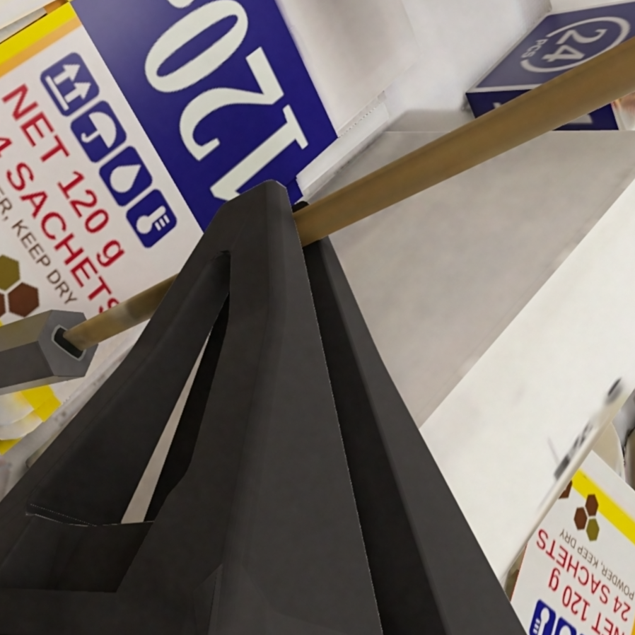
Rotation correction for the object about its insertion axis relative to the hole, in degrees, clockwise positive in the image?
-5

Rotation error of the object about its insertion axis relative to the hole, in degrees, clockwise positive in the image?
+5

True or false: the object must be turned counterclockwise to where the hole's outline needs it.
True

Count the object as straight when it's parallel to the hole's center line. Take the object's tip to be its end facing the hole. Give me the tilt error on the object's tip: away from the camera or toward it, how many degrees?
Away from the camera, 4°

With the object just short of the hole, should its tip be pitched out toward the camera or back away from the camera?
Out toward the camera

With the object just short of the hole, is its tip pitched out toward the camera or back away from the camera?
Back away from the camera

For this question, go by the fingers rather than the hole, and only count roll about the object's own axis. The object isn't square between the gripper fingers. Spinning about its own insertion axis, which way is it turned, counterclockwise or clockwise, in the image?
clockwise

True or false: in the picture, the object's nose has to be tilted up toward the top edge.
True

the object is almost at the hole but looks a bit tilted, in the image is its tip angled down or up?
its tip is angled down.

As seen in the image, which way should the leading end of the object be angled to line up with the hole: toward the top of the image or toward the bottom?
top
